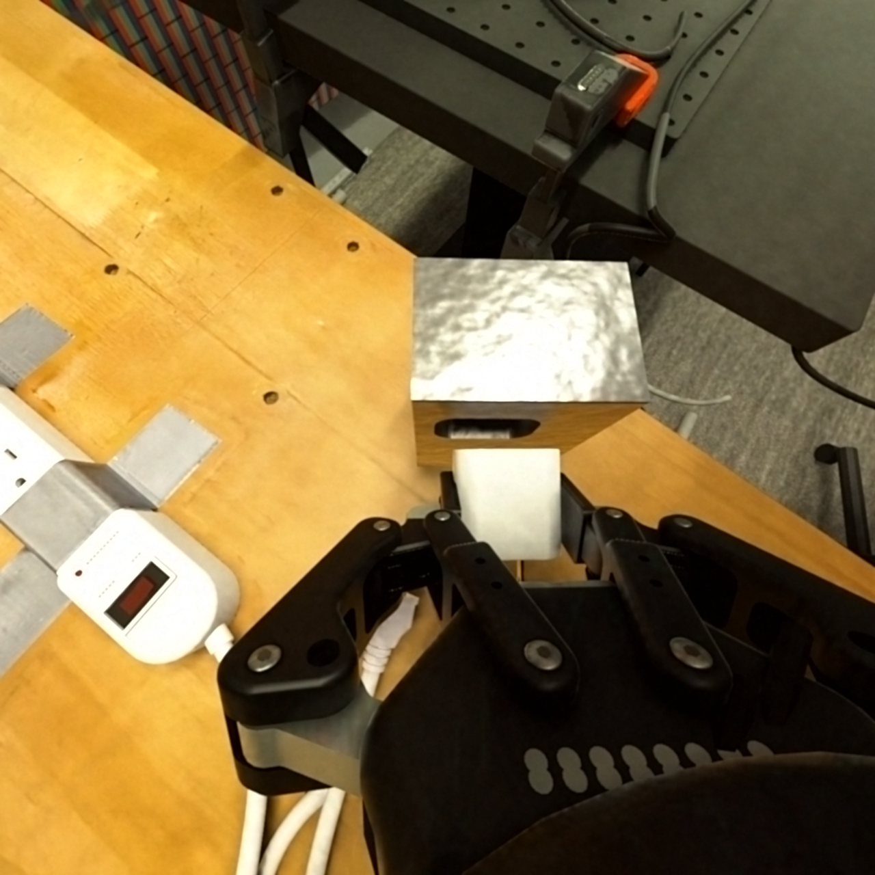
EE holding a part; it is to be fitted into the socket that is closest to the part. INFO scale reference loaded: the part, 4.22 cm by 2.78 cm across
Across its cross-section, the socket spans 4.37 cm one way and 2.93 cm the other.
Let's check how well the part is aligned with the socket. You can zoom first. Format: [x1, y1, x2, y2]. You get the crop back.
[410, 410, 640, 640]
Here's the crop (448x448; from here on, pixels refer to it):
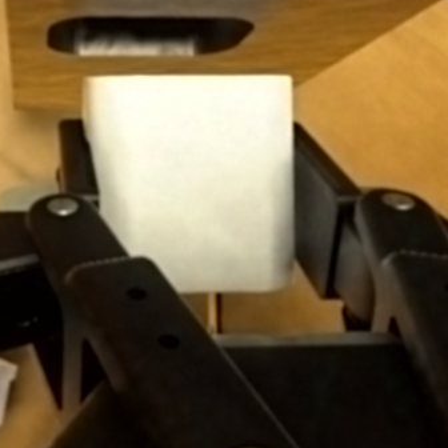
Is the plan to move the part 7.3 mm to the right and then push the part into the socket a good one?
No. That move goes the wrong way. Tilt the part's tail end 2 degrees to the right and 13 degrees nearer to the camera, pivoting on its leading end. Move the part 7.3 mm to the left. Then guide it straight in.
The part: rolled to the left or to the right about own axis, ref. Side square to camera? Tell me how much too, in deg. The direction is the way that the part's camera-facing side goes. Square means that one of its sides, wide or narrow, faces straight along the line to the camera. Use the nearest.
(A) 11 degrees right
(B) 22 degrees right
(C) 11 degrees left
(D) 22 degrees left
A
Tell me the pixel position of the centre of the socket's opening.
[146, 37]
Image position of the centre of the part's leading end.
[182, 76]
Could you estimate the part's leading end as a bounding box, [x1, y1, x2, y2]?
[83, 75, 290, 77]
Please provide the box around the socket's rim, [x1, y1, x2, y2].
[46, 16, 254, 55]
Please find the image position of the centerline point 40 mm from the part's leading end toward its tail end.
[184, 265]
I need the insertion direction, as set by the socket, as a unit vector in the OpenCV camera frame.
[0.00, -0.96, 0.27]
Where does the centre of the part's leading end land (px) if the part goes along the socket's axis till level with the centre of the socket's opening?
[180, 35]
